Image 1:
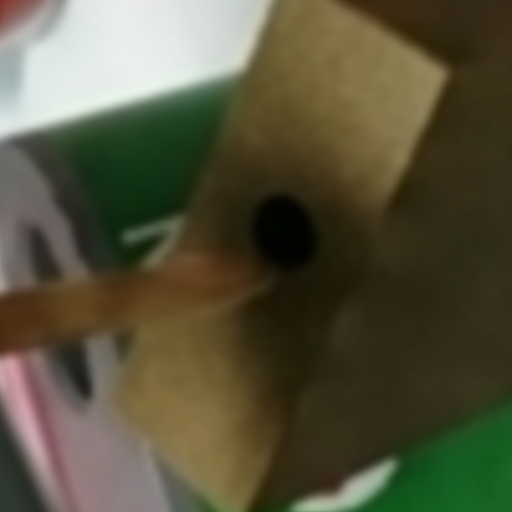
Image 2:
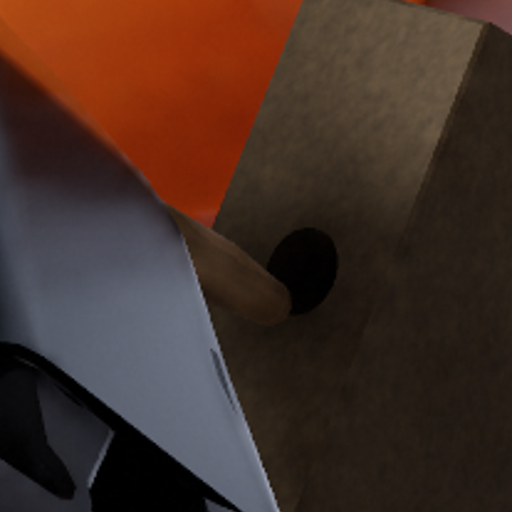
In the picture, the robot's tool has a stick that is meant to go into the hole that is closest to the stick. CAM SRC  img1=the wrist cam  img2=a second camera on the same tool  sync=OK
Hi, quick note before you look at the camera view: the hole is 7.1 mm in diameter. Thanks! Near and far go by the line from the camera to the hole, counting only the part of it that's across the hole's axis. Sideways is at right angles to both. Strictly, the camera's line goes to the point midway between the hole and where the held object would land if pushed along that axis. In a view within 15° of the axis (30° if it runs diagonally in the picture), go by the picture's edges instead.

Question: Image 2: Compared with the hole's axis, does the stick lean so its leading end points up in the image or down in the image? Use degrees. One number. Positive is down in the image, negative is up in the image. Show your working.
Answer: Leading end at (281, 309)
10 mm back along its center line: (204, 264)
If it were straight, that would be at (200, 275)
The difference has a component of 11.0 px up in the image
At about 13.45 px/mm, that's 11.0 / 13.45 = 0.8 mm
Its tail end leans asin(0.8 / 10) = 5° that way, so its leading end points down in the image
Answer: +5

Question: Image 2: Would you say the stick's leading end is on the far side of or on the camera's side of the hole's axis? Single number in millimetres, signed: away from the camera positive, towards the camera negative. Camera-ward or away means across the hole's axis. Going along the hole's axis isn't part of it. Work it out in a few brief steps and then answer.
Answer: Image 2: leading end at (281, 309), hole at (301, 271)
Image 1: leading end at (268, 270), hole at (283, 232)
Let g be the gap along the axis, d the offset away from image 2's camera, and s the offset downward in image 2
s ≈ 3.4 mm
In image 2 it looks 0.2 mm out along the axis: 0.66 g + 0.75 d - 0.01 s = 0.2
In image 1 it looks 2.9 mm across the axis (down is positive): -0.78 d + 0.63 s = 2.9
Solving: g = 1.5 mm, d = -1.0 mm
Answer: -1.0

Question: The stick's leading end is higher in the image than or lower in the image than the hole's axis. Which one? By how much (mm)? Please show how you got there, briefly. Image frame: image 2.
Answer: Leading end at (281, 309), hole at (301, 271)
Gap along the axis ≈ 1.5 mm
Pushed straight in, it lands at (293, 314)
Its miss has a component of 43.2 px down in the image
Scale that way ≈ 12.86 px/mm
Offset = 43.2 / 12.86 = 3.4 mm
Answer: Lower, 3.4 mm
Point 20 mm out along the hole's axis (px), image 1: (147, 272)
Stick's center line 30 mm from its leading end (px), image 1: (60, 312)
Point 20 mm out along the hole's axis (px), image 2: (136, 197)
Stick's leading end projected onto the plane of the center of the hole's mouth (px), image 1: (277, 267)

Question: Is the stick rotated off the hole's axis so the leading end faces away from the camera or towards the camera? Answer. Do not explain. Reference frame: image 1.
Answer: Away

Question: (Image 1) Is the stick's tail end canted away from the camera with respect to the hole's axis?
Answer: No
